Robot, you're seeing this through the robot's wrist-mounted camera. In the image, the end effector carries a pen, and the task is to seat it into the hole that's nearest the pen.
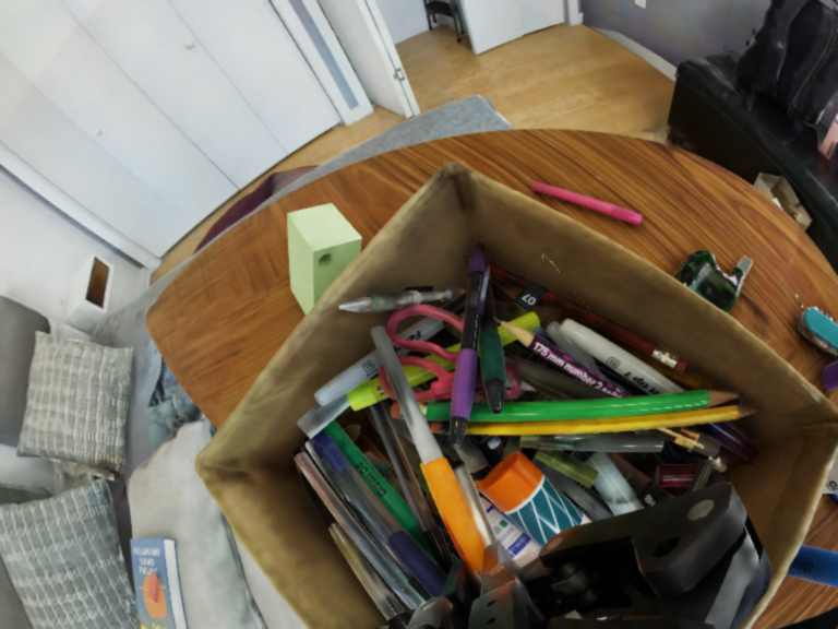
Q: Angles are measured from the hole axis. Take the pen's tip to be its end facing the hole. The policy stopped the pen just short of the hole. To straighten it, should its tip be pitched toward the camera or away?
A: Its tip should be pitched toward the camera.
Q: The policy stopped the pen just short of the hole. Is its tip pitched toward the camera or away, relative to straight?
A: Its tip is pitched away from the camera.
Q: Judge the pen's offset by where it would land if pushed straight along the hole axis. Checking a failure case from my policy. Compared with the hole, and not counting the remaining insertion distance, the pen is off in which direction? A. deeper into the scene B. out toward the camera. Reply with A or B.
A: B
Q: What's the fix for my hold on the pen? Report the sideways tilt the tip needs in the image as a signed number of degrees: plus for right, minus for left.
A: -12°
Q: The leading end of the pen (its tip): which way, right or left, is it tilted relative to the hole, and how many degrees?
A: Right, 12°
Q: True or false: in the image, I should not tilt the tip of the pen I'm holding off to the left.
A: False
